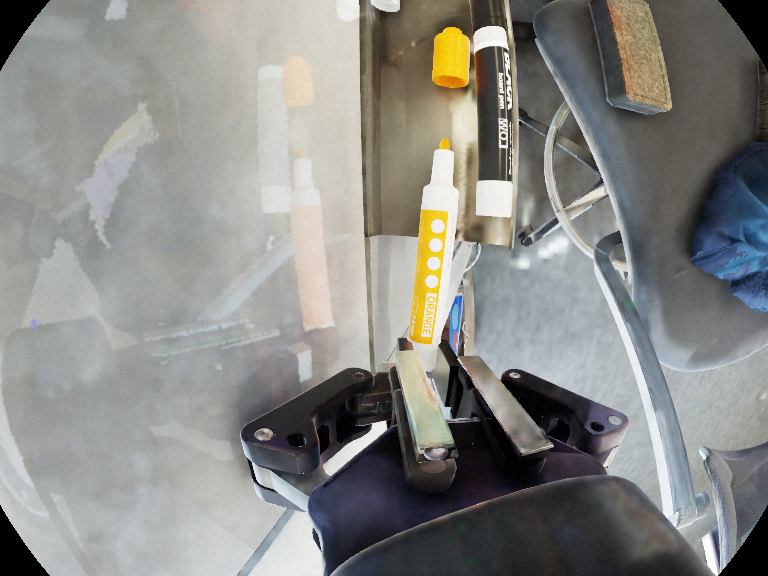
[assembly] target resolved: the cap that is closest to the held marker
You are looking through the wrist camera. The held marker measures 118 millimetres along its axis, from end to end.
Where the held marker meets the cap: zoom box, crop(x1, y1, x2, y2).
crop(380, 40, 540, 200)
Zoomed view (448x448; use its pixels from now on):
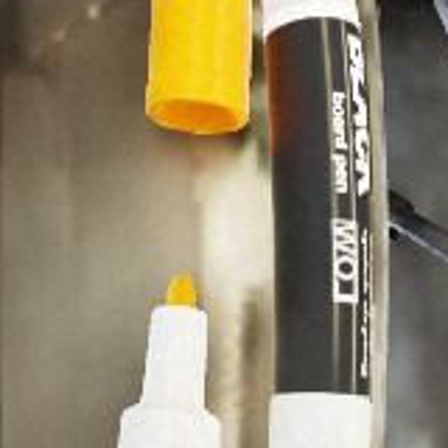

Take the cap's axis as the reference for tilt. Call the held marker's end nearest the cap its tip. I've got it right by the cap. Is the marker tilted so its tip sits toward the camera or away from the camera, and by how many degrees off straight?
Tip away from the camera, 5°
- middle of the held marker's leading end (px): [182, 277]
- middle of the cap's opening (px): [196, 116]
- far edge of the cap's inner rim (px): [195, 129]
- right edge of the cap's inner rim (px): [237, 120]
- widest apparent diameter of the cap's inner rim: 79 px
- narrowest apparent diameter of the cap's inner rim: 28 px
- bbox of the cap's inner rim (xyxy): [157, 101, 236, 130]
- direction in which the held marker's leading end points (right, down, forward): [0.08, -0.97, -0.23]
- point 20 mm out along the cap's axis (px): [190, 219]
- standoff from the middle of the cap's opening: 30.7 mm
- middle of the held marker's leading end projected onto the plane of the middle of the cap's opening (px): [192, 115]
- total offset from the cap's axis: 0.7 mm
